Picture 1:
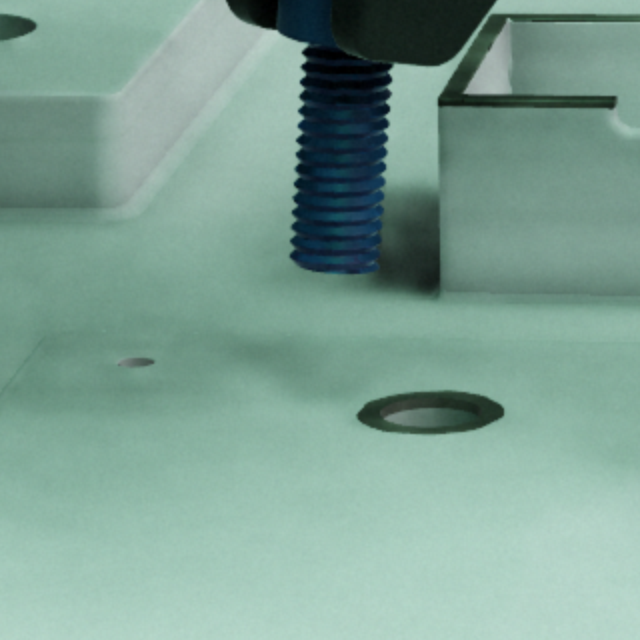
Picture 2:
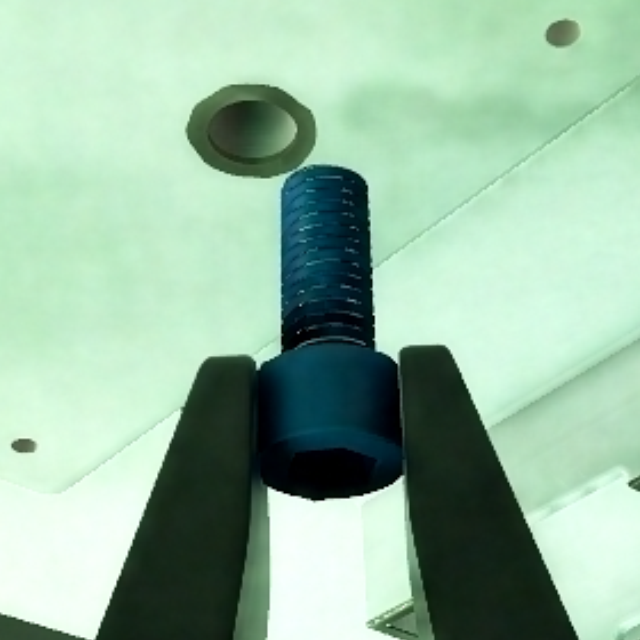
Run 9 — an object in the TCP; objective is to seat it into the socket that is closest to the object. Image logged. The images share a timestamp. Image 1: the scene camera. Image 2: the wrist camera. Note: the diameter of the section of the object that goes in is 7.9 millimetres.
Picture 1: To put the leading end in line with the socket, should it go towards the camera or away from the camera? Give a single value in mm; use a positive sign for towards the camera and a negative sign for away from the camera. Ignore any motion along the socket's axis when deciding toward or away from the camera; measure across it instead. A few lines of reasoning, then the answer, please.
Picture 1: leading end at (334, 264), socket at (431, 412)
Picture 2: leading end at (324, 188), socket at (252, 133)
Let g be the gap along the axis, d the offset away from picture 1's camera, and s the offset to the right in picture 1
s ≈ -8.1 mm
In picture 1 it looks 12.9 mm out along the axis: 0.96 g + 0.29 d = 12.9
In picture 2 it looks 6.5 mm across the axis (right is positive): 0.86 d - 0.5 s = 6.5
Solving: g = 12.6 mm, d = 2.8 mm
So: 2.8
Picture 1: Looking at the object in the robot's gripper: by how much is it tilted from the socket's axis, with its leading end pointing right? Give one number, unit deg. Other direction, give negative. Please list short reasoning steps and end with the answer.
Leading end at (334, 264)
10 mm back along its center line: (341, 150)
If it were straight, that would be at (331, 151)
The difference has a component of 10.0 px right
At about 11.68 px/mm, that's 10.0 / 11.68 = 0.9 mm
Its tail end leans asin(0.9 / 10) = 5° that way, so its leading end points left
So: -5
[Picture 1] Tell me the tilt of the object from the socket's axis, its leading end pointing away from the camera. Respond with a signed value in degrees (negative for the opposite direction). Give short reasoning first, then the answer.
Leading end at (334, 264)
10 mm back along its center line: (341, 150)
If it were straight, that would be at (331, 151)
The difference has a component of 1.2 px away from the camera
At about 2.81 px/mm, that's 1.2 / 2.81 = 0.4 mm
Its tail end leans asin(0.4 / 10) = 2° that way, so its leading end points towards the camera
So: -2
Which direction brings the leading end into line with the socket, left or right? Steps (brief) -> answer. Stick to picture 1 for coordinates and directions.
Leading end at (334, 264), socket at (431, 412)
Gap along the axis ≈ 12.7 mm
Pushed straight in, it lands at (337, 405)
Its miss has a component of 93.7 px left
Scale that way ≈ 11.54 px/mm
Offset = 93.7 / 11.54 = 8.1 mm
So: Right
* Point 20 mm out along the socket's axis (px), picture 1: (427, 187)
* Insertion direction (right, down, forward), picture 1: [0.04, 0.95, 0.32]
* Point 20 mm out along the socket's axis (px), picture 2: (251, 290)
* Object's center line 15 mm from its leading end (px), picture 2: (328, 329)
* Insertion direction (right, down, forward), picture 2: [-0.09, -0.76, 0.65]
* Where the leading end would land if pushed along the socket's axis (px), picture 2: (320, 92)
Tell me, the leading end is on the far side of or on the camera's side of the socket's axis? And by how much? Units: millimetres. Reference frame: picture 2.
5.4 mm to the camera's side
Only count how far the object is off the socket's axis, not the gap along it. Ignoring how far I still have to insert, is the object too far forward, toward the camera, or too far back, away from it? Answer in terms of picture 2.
It's too far forward.
